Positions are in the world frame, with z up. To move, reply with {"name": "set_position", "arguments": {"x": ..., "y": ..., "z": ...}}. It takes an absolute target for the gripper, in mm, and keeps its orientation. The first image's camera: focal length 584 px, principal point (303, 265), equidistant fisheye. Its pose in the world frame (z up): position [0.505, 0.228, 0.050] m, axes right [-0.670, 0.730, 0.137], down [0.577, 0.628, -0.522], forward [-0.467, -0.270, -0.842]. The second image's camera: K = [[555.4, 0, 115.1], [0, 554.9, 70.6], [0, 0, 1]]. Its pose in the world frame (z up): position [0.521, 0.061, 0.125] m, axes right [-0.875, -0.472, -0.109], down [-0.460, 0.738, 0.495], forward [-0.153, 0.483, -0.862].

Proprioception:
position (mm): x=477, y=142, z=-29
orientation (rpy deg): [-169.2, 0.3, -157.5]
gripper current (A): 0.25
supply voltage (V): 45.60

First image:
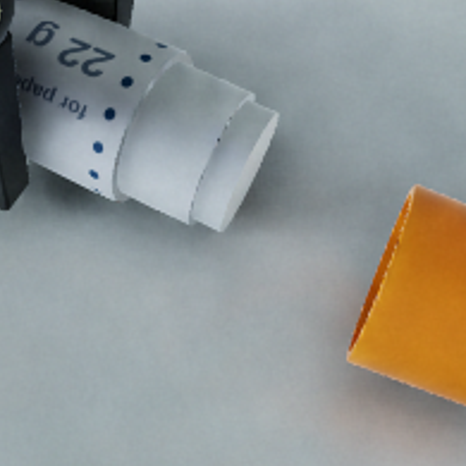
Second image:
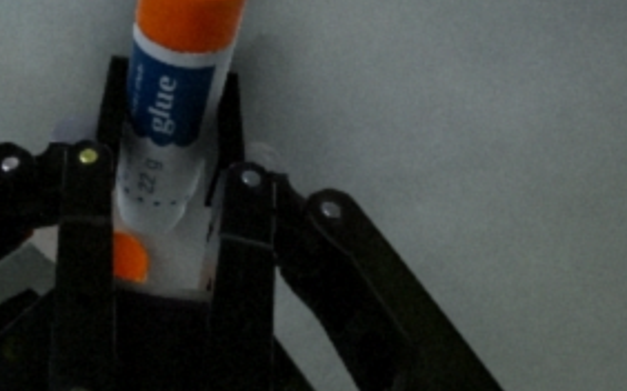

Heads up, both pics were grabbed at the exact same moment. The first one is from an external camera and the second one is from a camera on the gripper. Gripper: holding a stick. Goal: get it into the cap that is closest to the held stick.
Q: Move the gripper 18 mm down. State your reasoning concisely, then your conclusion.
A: Now at x=477, y=142, z=-29
Move by x=0, y=0, z=-18
x: 477 + 0 = 477
y: 142 + 0 = 142
z: -29 - 18 = -47
=> {"name": "set_position", "arguments": {"x": 477, "y": 142, "z": -47}}
